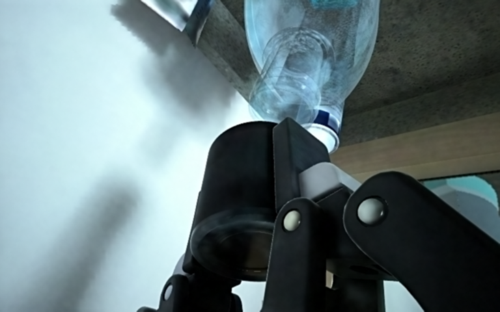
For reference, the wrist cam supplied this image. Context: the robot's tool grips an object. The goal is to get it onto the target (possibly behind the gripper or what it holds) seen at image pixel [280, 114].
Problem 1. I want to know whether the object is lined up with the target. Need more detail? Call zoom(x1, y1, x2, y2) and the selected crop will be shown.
zoom(130, 22, 420, 312)
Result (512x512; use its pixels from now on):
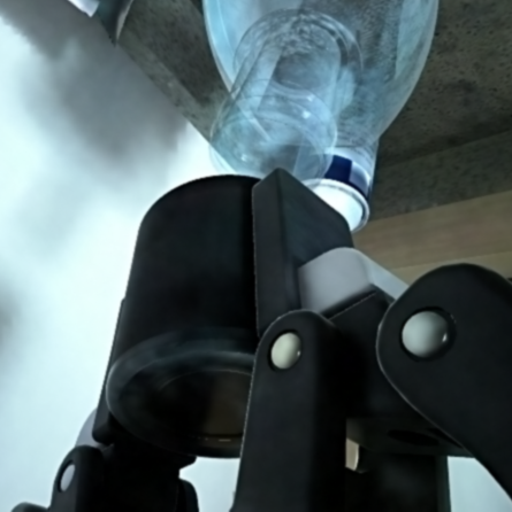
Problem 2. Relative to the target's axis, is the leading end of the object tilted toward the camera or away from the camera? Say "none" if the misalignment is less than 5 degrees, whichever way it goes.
Away
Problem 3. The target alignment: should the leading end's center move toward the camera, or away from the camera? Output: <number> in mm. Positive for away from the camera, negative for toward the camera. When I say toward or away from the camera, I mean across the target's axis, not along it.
7
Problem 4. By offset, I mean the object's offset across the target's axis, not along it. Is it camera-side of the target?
Yes.
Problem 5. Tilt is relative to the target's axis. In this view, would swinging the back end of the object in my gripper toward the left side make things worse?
No
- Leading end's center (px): (227, 245)
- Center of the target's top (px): (265, 162)
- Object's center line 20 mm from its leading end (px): (223, 311)
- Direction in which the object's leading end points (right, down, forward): [0.06, -0.67, 0.74]
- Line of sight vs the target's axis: 47.1 degrees
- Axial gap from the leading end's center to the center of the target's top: 35 mm
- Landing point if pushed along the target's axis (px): (262, 143)
